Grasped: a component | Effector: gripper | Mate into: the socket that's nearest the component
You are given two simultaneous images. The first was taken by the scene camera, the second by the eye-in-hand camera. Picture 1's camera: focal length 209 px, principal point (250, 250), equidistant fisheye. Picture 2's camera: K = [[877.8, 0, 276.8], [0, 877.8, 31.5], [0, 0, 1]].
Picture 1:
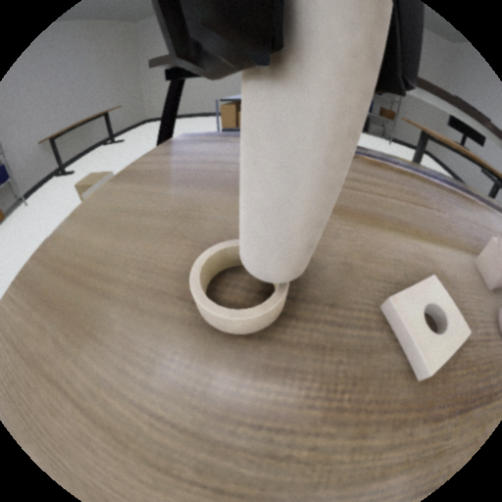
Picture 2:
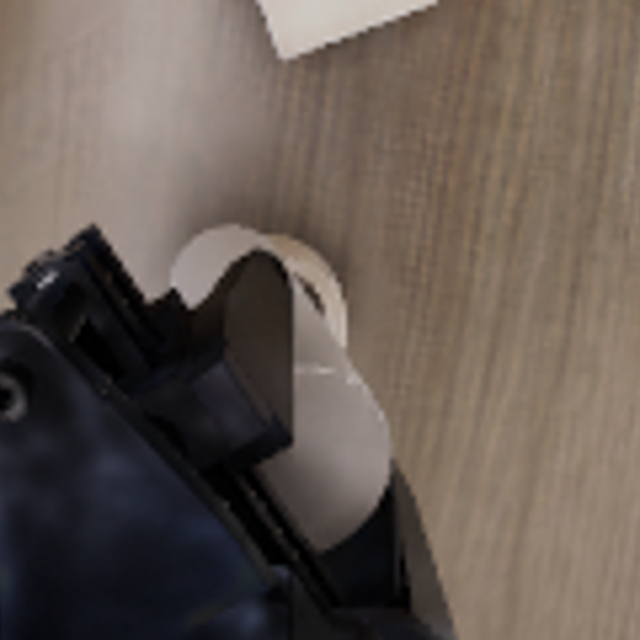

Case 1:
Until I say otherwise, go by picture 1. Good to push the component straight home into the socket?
No. Tilt the component's back end 3 deg left and 7 deg farther from the camera, pivoting on its leading end. Move the component 14 mm left and 9 mm closer to the camera. Then slide it straight in.
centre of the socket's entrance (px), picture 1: (239, 272)
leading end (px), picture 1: (274, 252)
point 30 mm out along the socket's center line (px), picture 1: (235, 210)
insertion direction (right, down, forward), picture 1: [0.00, 0.69, 0.72]
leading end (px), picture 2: (228, 283)
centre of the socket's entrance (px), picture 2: (267, 330)
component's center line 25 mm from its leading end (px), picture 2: (241, 317)
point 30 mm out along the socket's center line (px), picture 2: (272, 386)
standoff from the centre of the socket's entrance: 3 mm
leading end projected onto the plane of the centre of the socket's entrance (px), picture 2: (228, 279)
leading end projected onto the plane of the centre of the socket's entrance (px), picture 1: (274, 257)
